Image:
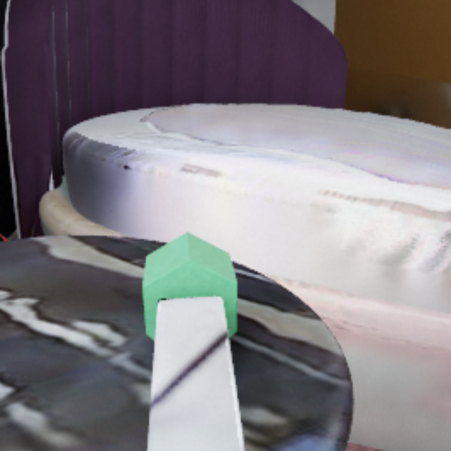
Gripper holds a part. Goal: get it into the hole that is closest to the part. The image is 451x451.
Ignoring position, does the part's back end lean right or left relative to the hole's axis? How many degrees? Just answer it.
left, 1°
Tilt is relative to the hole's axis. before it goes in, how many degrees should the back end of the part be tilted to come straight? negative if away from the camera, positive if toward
+2°
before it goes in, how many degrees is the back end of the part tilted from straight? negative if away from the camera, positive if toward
-2°
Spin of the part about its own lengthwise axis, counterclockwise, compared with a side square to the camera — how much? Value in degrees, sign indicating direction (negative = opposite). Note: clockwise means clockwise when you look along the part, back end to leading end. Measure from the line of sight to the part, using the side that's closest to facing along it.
2
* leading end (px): (190, 307)
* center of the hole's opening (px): (190, 309)
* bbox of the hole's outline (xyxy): [157, 296, 223, 322]
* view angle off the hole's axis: 25°
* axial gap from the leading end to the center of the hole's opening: 3 mm
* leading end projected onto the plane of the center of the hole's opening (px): (190, 305)
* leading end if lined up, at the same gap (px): (191, 311)
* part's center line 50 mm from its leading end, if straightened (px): (193, 351)
